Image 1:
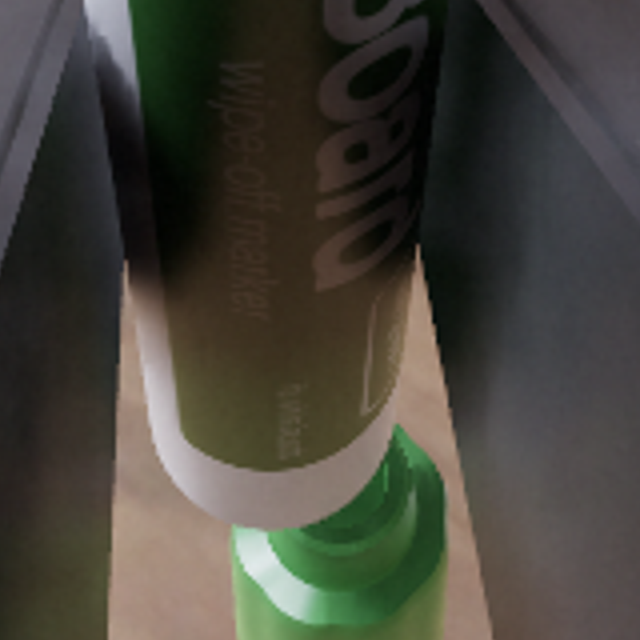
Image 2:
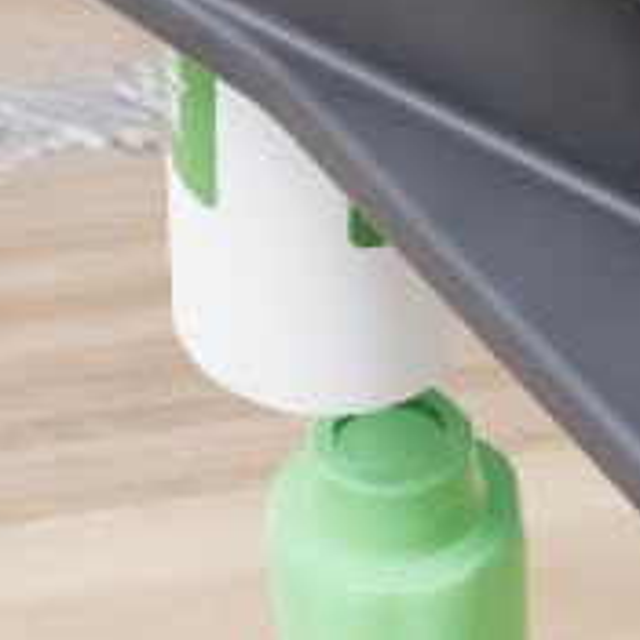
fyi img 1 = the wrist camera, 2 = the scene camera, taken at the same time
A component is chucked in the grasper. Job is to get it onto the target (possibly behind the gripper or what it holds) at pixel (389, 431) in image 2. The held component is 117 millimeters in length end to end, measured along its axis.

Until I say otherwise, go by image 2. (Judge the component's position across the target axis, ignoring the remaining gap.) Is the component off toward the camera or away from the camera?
toward the camera
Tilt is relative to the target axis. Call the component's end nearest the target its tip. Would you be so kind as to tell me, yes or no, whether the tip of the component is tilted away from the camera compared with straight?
Yes
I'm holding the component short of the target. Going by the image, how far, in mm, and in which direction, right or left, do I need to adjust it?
3.2 mm, right
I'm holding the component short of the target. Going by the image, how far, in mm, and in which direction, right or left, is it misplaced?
3.2 mm, left
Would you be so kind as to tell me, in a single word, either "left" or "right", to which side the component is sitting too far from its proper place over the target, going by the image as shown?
left
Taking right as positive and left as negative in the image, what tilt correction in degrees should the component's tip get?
5.0°
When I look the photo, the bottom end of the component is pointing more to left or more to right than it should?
left
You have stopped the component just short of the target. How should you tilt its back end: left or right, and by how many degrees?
Left, 5.0°
